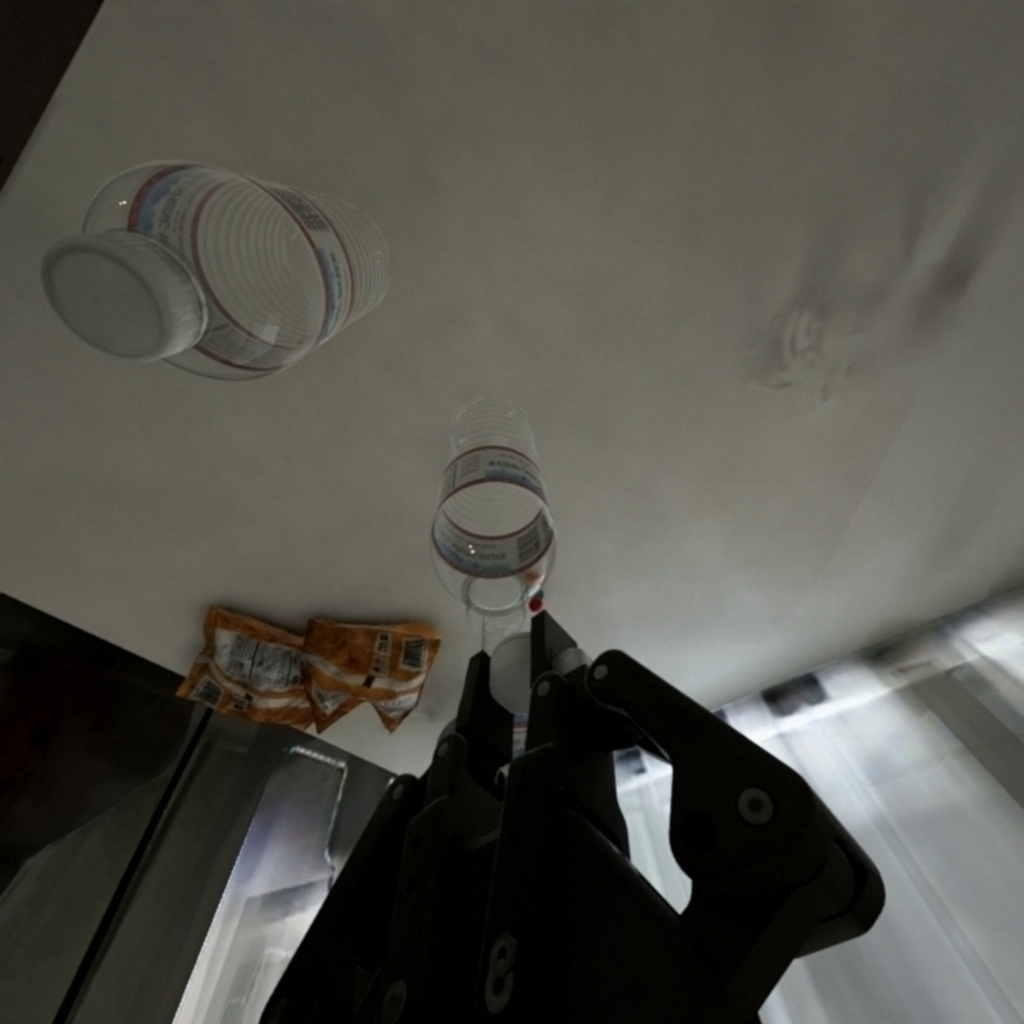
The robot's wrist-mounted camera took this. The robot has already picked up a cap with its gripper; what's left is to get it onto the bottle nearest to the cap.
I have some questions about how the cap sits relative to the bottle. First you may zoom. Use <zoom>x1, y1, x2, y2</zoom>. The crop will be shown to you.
<zoom>410, 530, 650, 770</zoom>
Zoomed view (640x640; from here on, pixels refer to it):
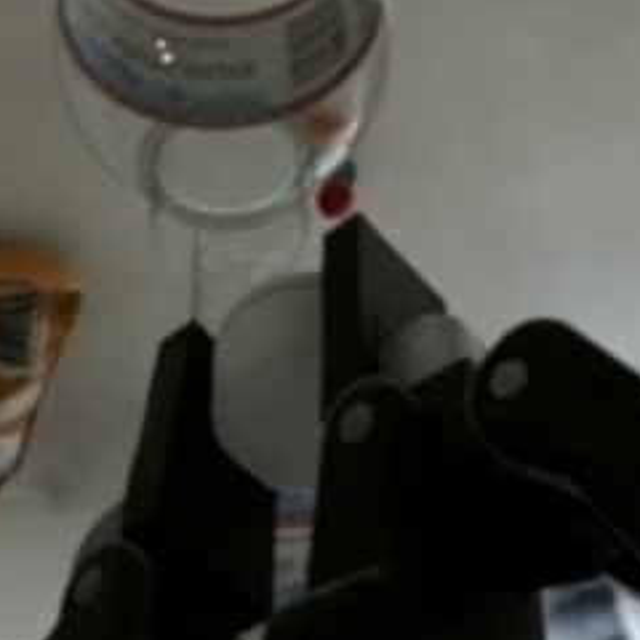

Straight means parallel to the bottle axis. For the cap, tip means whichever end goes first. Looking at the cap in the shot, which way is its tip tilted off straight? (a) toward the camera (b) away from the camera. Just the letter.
b

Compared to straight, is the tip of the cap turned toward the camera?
No

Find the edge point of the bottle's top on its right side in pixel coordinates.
(318,164)

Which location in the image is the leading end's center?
(309,347)

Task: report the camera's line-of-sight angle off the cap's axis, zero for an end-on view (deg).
42.6 deg

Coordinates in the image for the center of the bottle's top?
(227,170)

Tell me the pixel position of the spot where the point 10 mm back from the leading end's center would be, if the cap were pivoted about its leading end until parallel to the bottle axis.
(314,407)

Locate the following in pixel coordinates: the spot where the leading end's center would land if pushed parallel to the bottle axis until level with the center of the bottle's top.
(296,218)

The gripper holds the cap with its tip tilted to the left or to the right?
The tip is tilted to the right.

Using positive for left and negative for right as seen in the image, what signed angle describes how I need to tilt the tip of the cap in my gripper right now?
3.0°

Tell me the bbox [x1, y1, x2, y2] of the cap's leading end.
[215, 272, 402, 418]

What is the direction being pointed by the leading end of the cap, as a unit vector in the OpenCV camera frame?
[0.01, -0.39, 0.92]

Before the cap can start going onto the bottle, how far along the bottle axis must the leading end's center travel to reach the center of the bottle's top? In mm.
25.6 mm

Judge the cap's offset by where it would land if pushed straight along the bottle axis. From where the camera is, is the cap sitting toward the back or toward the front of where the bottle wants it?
back

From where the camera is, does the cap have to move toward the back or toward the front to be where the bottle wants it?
front

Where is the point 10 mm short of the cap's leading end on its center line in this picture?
(310,398)
